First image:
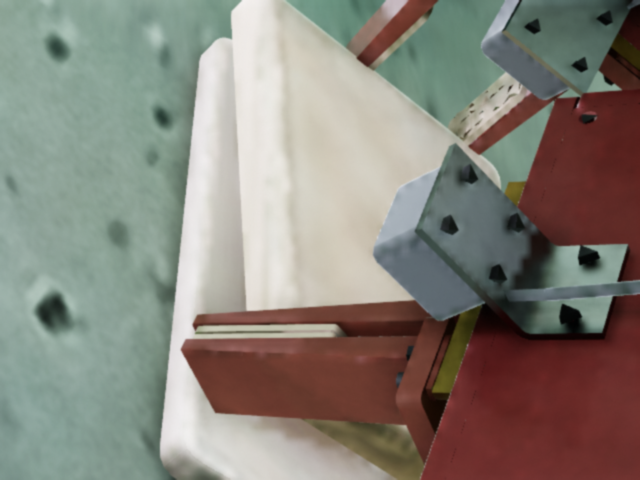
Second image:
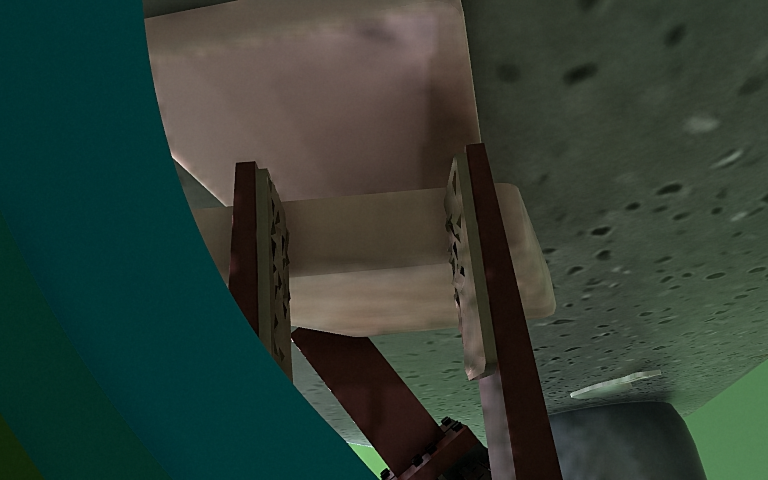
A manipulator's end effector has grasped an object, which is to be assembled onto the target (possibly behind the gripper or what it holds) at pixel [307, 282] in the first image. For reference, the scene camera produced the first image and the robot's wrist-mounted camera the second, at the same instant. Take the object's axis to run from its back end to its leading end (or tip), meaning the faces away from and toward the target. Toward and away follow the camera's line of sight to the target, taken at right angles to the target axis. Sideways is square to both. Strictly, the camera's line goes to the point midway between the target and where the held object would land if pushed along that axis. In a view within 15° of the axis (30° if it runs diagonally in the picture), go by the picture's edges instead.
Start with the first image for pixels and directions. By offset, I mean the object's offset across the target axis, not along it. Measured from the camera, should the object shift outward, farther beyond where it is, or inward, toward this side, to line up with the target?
Inward
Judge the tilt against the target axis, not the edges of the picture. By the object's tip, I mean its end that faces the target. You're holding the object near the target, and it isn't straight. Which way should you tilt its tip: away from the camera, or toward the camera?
toward
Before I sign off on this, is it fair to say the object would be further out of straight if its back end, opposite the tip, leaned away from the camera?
No
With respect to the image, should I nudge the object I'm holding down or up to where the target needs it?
up
